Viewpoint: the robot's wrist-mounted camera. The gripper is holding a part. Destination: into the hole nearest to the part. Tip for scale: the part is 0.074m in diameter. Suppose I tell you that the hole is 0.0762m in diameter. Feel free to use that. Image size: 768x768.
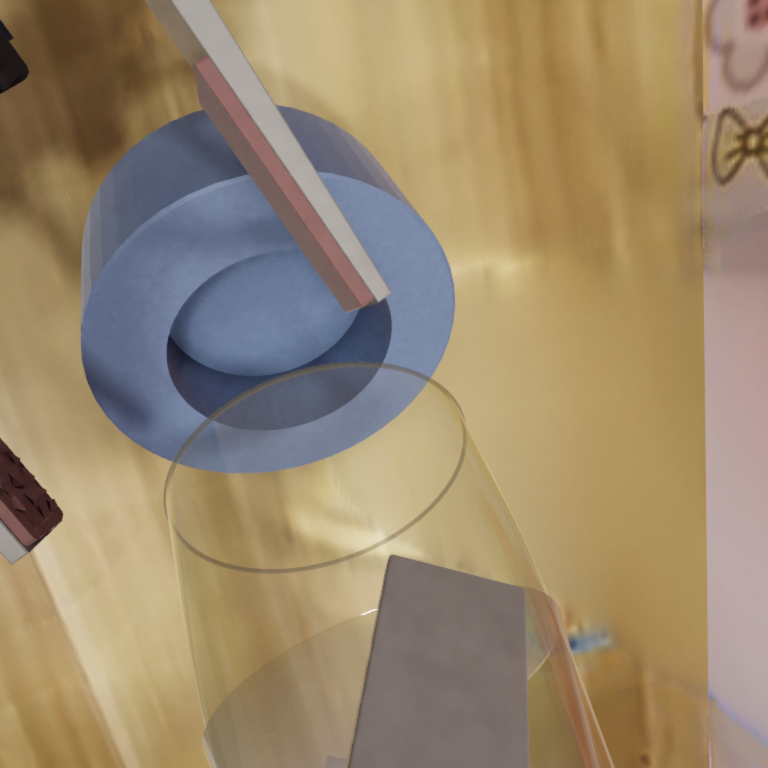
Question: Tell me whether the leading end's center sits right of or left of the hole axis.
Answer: left
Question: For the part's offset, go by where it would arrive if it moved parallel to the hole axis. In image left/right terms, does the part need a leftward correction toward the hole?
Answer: No
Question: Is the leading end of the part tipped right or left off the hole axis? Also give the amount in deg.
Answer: right, 1 deg
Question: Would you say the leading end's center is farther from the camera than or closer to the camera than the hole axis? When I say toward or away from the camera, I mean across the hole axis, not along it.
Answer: closer
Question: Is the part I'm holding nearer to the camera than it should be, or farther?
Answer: It's nearer than it should be.
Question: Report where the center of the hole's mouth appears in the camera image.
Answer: [285, 349]
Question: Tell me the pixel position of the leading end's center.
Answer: [324, 479]
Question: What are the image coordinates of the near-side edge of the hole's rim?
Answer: [253, 255]
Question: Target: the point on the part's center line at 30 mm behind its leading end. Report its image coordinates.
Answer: [360, 588]
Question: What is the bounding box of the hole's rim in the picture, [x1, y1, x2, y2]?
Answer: [167, 250, 391, 430]
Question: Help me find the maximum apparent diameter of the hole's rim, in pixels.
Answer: 229 px
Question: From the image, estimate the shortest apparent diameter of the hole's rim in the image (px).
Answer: 175 px
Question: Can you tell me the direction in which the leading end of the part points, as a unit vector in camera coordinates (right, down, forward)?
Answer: [-0.31, -0.65, 0.69]
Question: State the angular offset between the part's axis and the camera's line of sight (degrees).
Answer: 52 deg
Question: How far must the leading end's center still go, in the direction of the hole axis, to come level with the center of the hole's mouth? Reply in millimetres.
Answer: 70.9 mm
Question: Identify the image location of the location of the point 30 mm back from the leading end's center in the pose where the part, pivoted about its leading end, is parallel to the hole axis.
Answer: [361, 588]
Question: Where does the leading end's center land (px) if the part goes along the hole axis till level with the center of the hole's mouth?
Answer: [267, 311]
